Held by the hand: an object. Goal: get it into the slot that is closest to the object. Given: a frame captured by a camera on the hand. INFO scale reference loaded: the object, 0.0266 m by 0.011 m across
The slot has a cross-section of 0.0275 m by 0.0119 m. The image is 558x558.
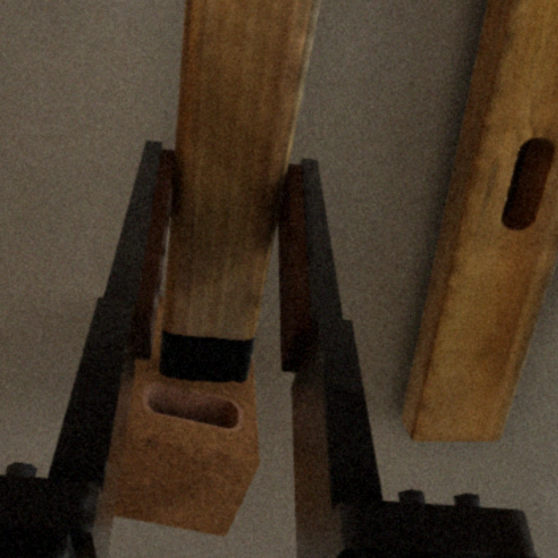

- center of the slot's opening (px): (194,406)
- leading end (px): (203,369)
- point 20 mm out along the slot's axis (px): (213,354)
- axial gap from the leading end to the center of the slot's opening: 8.9 mm
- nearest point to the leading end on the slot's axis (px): (202,383)
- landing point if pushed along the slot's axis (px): (195,391)
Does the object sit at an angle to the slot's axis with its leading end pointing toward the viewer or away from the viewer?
away
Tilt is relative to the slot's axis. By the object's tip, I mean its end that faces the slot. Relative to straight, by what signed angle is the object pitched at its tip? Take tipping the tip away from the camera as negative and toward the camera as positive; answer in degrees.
-10°
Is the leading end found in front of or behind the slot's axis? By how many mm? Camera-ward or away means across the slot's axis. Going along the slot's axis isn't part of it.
behind, 6.2 mm
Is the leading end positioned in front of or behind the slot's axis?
behind
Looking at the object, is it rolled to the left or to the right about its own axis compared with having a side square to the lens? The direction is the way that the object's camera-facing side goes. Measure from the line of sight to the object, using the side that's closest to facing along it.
right
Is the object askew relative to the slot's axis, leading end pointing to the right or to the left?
right
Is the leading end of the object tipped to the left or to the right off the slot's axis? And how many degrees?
right, 9°
